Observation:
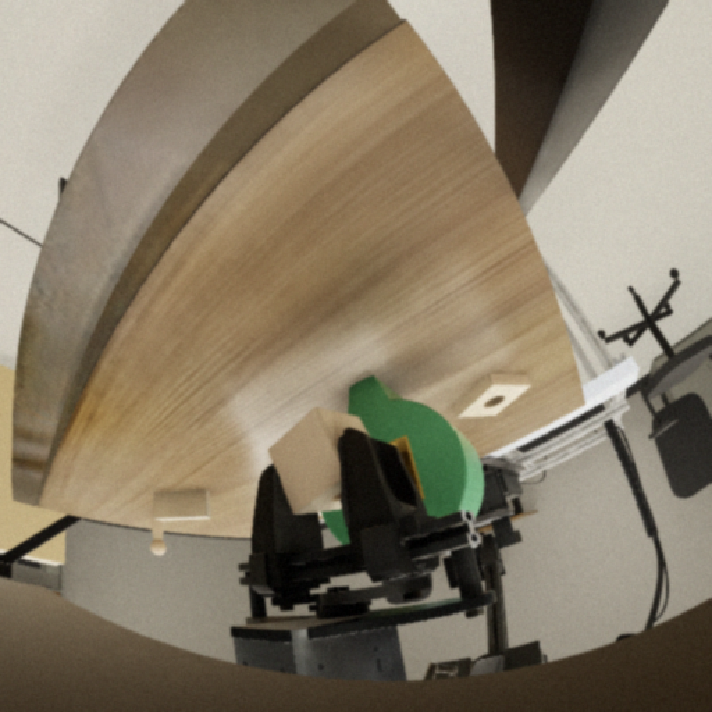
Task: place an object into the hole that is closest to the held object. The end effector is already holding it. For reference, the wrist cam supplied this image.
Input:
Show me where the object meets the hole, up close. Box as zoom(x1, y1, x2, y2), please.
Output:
zoom(220, 390, 430, 600)
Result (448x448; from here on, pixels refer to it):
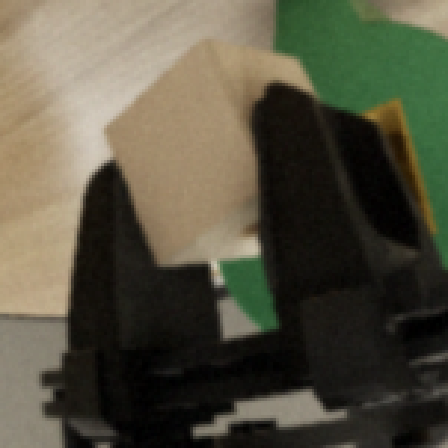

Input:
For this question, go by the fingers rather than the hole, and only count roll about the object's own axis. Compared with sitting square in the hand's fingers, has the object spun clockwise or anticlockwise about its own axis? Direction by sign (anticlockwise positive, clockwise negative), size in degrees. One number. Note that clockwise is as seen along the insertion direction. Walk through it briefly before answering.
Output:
Across its leading end, its midline runs from (247, 100) to (310, 221)
Square in the fingers, that would run from (259, 93) to (296, 228)
So it's rolled about 14° anticlockwise
So: 14

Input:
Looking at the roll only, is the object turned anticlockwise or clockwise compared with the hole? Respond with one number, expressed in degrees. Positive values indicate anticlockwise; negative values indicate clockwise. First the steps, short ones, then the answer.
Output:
Across its leading end, its midline runs from (247, 100) to (310, 221)
Matched to the hole, that would run from (259, 93) to (296, 228)
So it's rolled about 13° anticlockwise
So: 13

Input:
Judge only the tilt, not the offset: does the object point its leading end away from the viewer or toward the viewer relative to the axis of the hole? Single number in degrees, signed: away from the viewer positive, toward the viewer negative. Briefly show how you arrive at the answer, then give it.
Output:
Leading end at (277, 159)
20 mm back along its center line: (213, 157)
If it were straight, that would be at (219, 140)
The difference has a component of 1.6 px away from the viewer
At about 4.33 px/mm, that's 1.6 / 4.33 = 0.4 mm
Its tail end leans asin(0.4 / 20) = 1° that way, so its leading end points toward the viewer
So: -1

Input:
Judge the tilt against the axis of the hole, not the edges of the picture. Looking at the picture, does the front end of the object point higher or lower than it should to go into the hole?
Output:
higher

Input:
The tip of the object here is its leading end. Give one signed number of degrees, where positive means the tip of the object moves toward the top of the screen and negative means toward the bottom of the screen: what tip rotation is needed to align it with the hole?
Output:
-9
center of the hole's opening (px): (350, 189)
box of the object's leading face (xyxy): [200, 57, 368, 257]
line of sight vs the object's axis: 36°
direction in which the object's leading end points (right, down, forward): [0.57, 0.26, 0.78]
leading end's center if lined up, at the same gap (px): (284, 170)
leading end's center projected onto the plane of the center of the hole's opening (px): (344, 180)
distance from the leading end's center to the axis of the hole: 2.8 mm
